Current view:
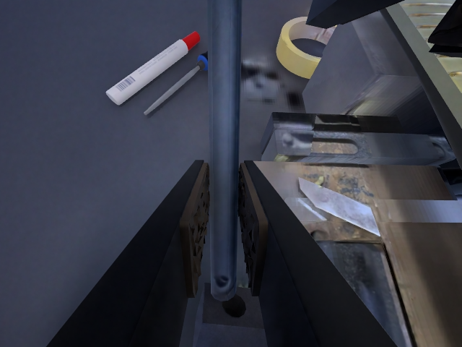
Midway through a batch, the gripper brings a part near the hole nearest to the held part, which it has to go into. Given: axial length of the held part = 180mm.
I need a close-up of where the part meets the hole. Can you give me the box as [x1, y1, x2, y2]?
[130, 170, 300, 340]
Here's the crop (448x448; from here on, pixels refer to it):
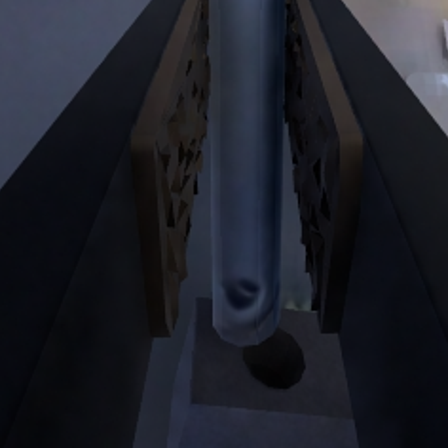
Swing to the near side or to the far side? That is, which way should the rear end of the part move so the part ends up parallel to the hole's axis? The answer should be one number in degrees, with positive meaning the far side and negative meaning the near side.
5.1
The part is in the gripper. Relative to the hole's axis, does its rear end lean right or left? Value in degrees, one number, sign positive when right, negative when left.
-12.9
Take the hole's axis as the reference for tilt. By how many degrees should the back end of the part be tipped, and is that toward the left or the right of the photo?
12.9°, toward the right.
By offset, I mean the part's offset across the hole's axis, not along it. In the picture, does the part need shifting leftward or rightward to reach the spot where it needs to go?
It needs shifting rightward.
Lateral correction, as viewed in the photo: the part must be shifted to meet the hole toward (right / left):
Right
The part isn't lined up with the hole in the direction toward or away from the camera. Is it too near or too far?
Too near
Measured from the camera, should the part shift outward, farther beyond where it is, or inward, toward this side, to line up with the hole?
Outward
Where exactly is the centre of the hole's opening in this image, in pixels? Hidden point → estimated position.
[273, 354]
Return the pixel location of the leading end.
[246, 314]
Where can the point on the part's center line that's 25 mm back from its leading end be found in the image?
[246, 206]
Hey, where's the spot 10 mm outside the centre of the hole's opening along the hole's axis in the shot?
[284, 316]
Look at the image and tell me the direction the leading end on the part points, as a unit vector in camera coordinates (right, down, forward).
[-0.01, 0.98, 0.18]
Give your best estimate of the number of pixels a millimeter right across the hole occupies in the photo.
4.6
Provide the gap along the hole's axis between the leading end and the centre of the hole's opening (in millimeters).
13
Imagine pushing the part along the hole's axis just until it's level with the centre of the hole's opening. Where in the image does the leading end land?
[231, 366]
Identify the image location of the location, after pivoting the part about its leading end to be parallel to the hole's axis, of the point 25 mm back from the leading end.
[276, 207]
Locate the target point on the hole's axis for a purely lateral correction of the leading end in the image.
[288, 305]
